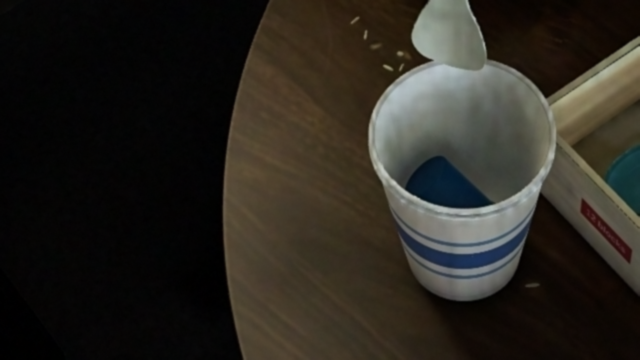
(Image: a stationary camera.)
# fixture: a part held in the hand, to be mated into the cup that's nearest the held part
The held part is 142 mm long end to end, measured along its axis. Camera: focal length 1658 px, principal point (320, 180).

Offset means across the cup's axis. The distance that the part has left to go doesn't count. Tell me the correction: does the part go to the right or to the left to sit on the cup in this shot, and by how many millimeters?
To the right, 3 millimeters
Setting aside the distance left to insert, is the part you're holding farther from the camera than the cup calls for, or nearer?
Nearer
